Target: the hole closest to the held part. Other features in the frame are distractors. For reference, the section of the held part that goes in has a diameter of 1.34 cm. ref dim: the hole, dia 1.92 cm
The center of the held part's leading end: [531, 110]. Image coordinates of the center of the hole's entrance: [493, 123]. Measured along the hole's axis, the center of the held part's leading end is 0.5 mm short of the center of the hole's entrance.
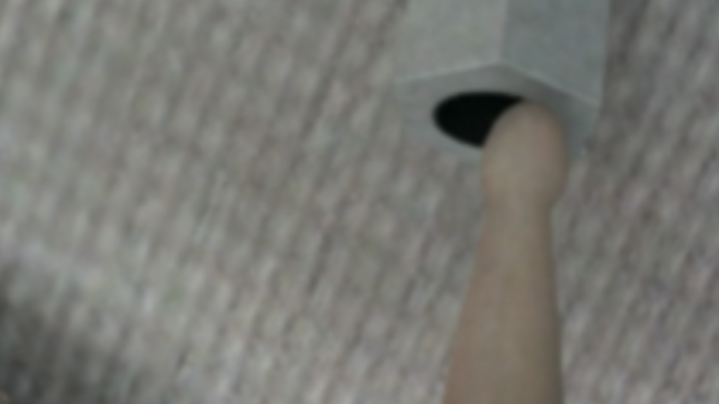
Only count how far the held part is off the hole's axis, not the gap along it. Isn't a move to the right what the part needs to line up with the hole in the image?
No
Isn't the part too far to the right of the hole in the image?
Yes
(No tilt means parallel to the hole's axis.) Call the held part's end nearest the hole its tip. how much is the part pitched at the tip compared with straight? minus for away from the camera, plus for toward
-13°
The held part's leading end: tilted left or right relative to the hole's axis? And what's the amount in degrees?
0°
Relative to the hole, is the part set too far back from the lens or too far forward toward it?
Too far forward toward the lens, 7 mm.
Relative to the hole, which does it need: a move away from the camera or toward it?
away
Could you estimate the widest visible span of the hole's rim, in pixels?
116
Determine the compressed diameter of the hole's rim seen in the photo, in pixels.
55
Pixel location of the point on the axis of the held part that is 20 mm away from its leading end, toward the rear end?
[521, 213]
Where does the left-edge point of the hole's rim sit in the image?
[436, 116]
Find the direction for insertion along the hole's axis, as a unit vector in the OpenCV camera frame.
[0.14, -0.94, 0.33]
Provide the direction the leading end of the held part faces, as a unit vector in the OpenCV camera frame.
[0.13, -0.83, 0.53]
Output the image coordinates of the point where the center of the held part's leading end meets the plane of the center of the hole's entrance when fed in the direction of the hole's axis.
[531, 107]
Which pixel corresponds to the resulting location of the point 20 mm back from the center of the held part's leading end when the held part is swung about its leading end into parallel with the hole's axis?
[517, 228]
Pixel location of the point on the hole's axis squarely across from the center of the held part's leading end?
[493, 126]
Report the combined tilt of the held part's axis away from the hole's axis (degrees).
13
